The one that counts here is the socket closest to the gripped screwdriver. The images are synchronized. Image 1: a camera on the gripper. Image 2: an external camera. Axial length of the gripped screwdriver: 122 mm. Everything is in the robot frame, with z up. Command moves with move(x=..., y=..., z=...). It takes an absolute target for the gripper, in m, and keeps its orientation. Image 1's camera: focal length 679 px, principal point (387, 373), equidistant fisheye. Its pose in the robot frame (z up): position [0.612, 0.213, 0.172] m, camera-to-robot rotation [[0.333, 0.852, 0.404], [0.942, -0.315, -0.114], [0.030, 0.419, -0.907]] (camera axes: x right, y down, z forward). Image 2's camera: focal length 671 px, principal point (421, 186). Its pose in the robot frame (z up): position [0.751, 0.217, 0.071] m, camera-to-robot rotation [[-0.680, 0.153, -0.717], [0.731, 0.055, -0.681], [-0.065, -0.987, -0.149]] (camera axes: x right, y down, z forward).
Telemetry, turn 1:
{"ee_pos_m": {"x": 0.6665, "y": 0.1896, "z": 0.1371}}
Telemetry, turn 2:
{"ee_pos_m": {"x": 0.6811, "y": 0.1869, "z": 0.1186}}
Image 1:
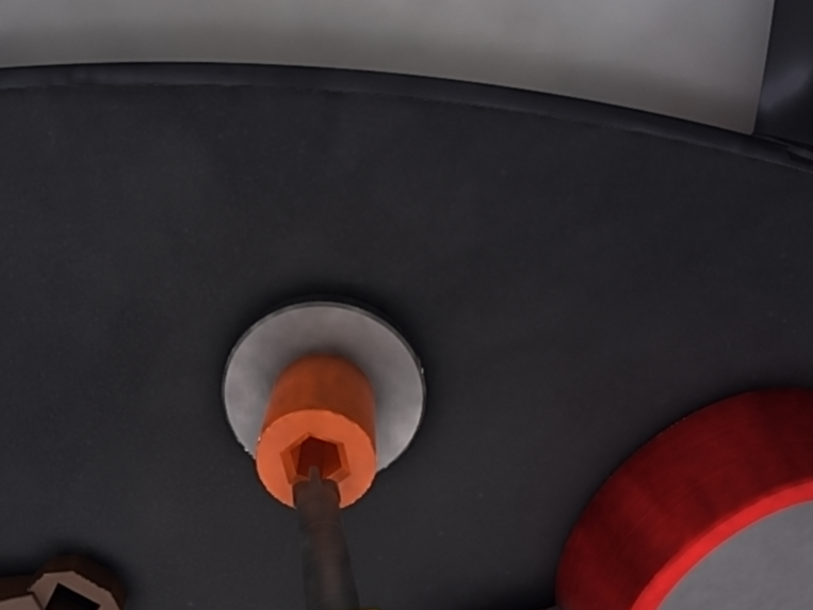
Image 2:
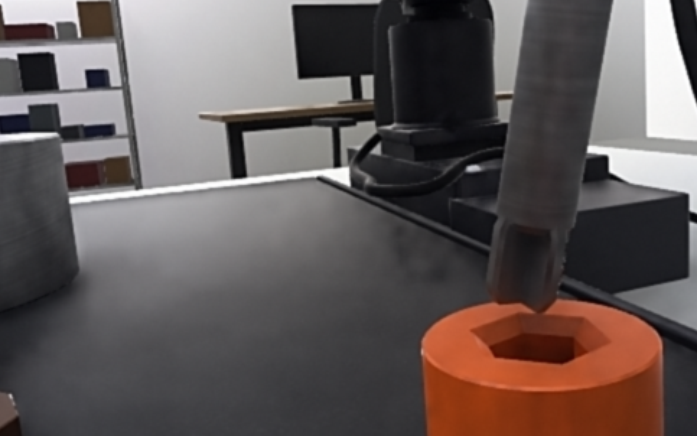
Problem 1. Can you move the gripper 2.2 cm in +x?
move(x=0.7031, y=0.1869, z=0.1186)
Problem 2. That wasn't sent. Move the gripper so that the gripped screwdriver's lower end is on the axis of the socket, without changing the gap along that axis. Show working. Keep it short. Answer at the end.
Now at {"x": 0.6811, "y": 0.1869, "z": 0.1186}
Move by {"x": -0.0020, "y": 0.0008, "z": 0.0000}
x: 0.6811 - 0.0020 = 0.6791
y: 0.1869 + 0.0008 = 0.1877
z: 0.1186 + 0.0000 = 0.1186
Answer: move(x=0.6791, y=0.1877, z=0.1186)
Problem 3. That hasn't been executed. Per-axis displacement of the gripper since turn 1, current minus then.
{"x": 0.0146, "y": -0.0027, "z": -0.0185}
